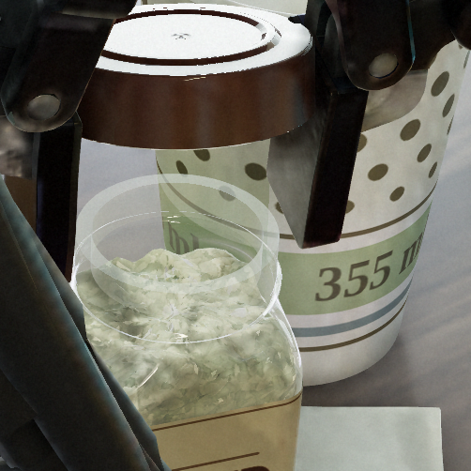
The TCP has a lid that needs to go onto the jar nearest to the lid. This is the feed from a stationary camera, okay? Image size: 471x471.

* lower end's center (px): (182, 107)
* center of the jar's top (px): (177, 231)
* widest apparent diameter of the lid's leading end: 268 px
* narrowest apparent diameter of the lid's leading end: 82 px
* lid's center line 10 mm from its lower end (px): (181, 50)
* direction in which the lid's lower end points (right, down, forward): [-0.02, 0.93, 0.37]
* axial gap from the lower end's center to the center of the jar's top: 40.7 mm
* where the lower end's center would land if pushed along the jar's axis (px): (174, 298)

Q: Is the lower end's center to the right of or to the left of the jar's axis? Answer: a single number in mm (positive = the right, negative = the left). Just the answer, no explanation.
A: -0.1

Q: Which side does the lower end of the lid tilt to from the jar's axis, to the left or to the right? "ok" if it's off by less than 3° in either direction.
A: right

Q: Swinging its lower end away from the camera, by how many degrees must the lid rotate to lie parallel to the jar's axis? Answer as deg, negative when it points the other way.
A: 15

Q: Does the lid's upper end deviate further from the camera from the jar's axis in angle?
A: yes

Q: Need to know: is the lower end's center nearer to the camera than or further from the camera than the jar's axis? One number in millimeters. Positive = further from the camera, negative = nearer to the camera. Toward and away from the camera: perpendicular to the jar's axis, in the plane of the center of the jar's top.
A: -20.3

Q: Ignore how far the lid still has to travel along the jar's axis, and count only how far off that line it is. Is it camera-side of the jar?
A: Yes.
